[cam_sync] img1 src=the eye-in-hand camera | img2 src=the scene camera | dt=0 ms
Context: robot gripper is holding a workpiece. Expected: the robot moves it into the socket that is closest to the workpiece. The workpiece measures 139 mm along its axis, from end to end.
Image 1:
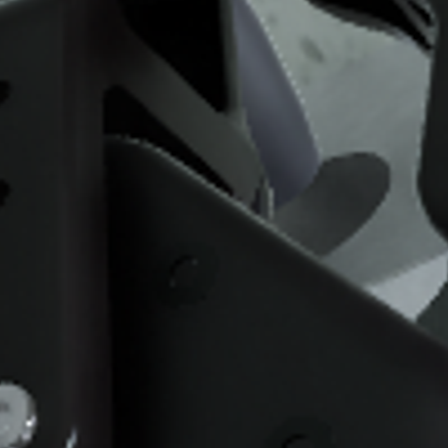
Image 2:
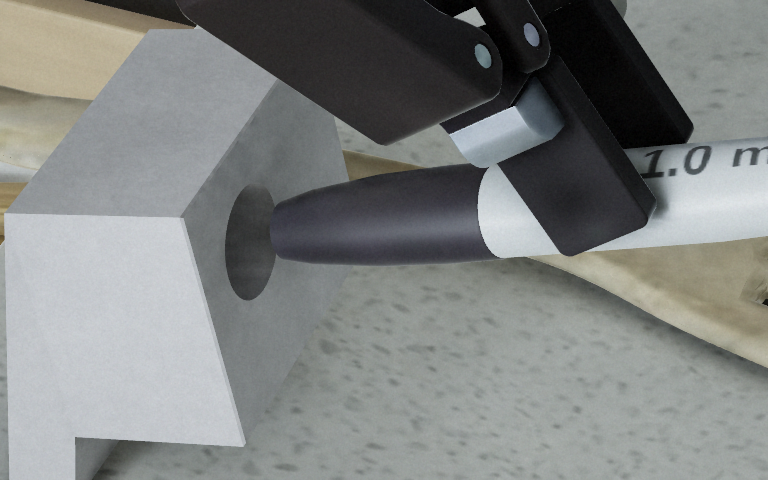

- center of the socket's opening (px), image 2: (251, 241)
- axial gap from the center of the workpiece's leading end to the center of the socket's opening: 9.2 mm
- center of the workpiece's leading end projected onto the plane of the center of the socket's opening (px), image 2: (245, 229)
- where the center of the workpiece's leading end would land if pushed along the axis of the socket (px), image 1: (311, 229)
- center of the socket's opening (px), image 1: (302, 216)
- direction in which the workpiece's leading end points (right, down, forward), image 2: [-0.87, 0.08, 0.48]
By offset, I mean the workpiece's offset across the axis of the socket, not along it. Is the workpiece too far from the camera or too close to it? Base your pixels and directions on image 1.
Too close to the camera, by 4.3 mm.
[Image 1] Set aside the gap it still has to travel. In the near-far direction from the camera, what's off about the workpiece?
It's too near the camera.
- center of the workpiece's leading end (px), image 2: (284, 230)
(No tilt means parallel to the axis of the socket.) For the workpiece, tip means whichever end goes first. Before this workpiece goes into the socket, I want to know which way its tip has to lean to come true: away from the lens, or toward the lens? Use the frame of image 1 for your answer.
Toward the lens
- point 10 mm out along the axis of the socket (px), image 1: (264, 163)
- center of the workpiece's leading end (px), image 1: (276, 179)
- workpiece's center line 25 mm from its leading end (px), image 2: (387, 220)
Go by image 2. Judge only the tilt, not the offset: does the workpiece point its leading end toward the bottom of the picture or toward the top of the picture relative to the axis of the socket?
down
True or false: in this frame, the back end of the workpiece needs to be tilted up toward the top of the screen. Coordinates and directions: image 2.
False
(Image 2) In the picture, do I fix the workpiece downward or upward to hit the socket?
Fix it downward in the picture.
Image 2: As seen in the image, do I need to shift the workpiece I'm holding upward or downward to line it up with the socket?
downward
